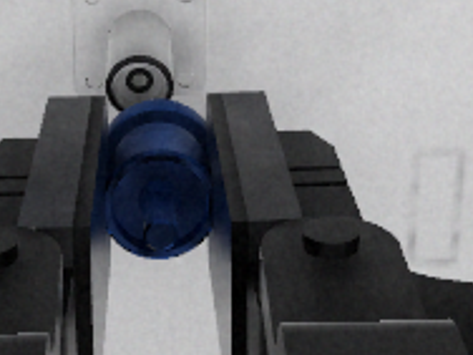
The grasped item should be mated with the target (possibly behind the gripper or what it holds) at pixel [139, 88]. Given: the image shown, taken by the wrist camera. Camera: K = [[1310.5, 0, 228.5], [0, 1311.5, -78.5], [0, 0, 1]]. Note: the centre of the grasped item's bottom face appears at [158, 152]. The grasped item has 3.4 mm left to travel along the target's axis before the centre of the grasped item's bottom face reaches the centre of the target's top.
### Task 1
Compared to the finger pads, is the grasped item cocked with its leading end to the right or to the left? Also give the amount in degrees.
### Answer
0.3 degrees right
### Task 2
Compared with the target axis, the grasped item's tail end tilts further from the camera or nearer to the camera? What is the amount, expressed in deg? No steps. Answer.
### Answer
5.3 degrees nearer
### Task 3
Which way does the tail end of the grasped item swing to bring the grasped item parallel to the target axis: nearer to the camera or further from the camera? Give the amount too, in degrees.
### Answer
5.3 degrees further
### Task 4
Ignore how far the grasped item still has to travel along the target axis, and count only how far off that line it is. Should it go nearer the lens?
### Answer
Yes
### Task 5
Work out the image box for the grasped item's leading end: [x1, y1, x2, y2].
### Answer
[99, 97, 216, 207]
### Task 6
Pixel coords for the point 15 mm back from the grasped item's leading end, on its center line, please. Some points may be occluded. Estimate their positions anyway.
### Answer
[159, 206]
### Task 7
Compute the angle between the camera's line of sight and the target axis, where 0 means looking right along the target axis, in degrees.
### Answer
25.5
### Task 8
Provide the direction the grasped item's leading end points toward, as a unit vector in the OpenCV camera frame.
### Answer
[-0.06, -0.22, 0.97]
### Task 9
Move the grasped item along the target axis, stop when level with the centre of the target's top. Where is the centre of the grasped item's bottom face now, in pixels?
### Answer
[157, 139]
